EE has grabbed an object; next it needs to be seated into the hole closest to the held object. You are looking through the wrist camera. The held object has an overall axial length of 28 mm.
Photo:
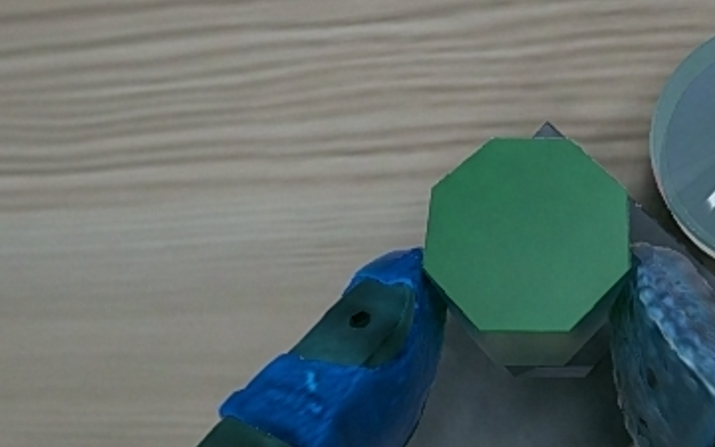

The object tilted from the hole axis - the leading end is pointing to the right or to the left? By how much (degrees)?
left, 14°
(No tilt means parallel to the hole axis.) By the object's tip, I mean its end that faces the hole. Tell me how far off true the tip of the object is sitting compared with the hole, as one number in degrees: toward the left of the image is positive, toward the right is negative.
14°
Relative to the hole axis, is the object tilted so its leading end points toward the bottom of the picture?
yes
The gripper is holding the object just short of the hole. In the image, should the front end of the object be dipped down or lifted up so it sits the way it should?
up
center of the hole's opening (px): (548, 287)
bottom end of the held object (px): (532, 285)
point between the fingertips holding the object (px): (532, 223)
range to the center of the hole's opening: 11.2 cm
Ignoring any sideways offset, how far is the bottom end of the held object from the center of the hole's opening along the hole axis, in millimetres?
Unclear from nearly end-on: probably 7 to 20 mm. A side view would help.
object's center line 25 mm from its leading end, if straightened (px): (475, 283)
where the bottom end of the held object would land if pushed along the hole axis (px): (548, 285)
